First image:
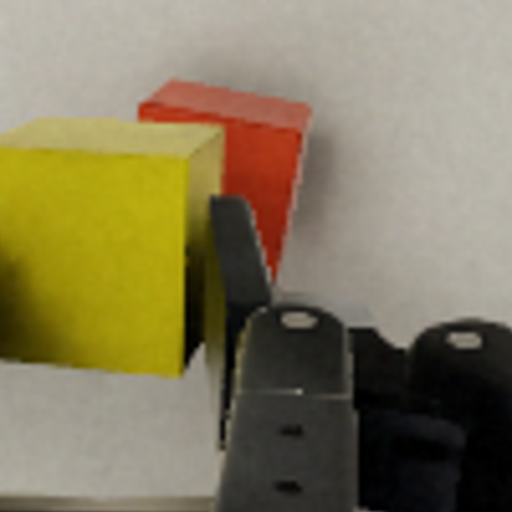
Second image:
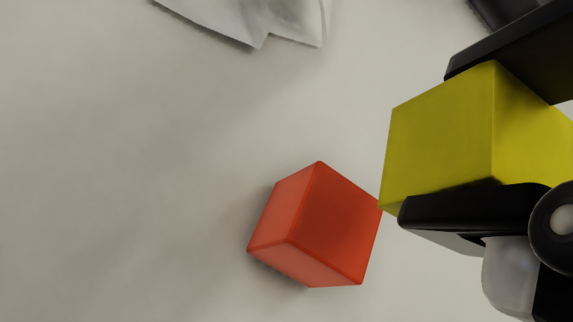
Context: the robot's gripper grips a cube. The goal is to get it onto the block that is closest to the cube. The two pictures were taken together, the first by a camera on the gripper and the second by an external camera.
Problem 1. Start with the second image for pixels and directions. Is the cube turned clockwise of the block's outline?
No.
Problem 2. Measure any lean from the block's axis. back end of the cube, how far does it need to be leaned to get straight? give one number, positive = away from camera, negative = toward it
-2°
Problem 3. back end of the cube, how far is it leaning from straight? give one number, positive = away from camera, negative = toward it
+2°
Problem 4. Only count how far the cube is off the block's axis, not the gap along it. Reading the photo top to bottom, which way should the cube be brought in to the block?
Toward the bottom
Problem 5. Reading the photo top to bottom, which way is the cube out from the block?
Toward the top
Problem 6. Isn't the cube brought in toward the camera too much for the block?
No
